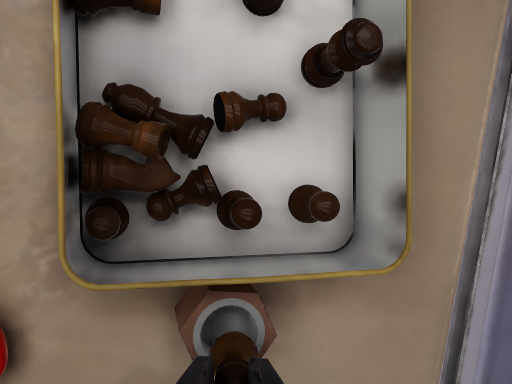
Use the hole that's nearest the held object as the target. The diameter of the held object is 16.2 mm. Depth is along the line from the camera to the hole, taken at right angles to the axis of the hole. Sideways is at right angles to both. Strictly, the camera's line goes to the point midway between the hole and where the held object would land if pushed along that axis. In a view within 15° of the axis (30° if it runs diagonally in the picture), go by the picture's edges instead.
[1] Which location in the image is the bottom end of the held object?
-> [233, 352]
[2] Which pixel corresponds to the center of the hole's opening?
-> [229, 334]
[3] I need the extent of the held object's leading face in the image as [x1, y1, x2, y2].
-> [210, 329, 257, 375]
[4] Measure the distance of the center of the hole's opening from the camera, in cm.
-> 18.1 cm
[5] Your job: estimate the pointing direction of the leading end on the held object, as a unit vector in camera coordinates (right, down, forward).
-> [-0.05, -0.04, 1.00]
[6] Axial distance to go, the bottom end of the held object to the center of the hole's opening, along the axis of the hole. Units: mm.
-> 9.2 mm
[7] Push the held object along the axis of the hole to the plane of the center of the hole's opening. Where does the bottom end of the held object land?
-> [229, 343]
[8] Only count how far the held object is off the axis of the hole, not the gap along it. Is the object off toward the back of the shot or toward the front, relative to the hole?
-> Toward the back
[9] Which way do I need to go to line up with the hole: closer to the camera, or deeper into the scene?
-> Closer to the camera.
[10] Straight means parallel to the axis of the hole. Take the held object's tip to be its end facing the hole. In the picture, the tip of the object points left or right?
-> right
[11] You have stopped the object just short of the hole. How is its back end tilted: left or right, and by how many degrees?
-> Left, 9°
